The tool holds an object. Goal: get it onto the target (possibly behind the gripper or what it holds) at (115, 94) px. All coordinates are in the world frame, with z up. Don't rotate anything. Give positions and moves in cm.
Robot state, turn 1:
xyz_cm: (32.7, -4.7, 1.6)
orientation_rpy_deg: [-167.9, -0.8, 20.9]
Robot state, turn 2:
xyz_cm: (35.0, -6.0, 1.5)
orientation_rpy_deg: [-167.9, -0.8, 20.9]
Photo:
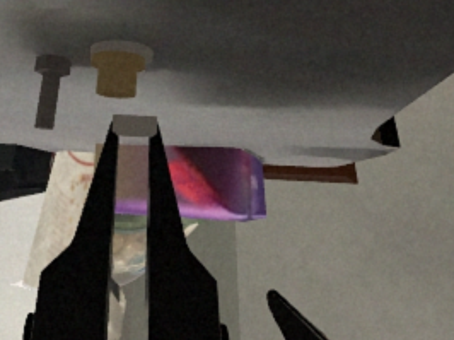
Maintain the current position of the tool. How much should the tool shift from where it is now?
(0.0, 0.0, 0.0)

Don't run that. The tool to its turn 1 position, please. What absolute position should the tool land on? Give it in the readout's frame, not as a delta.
(32.7, -4.7, 1.6)
